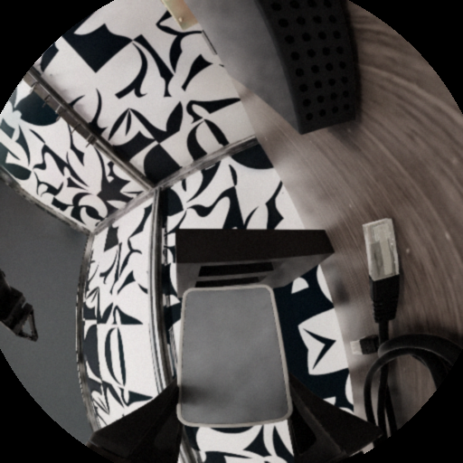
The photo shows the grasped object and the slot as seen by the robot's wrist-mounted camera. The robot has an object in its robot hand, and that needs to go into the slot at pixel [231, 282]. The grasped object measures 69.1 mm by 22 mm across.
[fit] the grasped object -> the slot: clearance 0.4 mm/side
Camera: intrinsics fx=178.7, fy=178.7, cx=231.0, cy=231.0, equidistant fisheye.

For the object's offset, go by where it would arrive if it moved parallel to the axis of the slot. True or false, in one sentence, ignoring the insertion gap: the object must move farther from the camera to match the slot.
True, it must move farther from the camera.
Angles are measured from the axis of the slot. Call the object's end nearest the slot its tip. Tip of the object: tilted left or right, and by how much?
Right by 6.1°
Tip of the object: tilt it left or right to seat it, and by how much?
Left by 6.1°
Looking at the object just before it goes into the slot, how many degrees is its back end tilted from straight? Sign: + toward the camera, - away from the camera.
+15.2°
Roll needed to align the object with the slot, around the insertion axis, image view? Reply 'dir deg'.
cw 15.0
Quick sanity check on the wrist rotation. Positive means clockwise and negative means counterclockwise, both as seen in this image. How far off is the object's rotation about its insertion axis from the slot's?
-15.0°
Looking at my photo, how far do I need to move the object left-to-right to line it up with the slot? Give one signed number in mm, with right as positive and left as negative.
+4.7 mm
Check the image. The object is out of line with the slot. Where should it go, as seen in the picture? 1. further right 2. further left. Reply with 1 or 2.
1
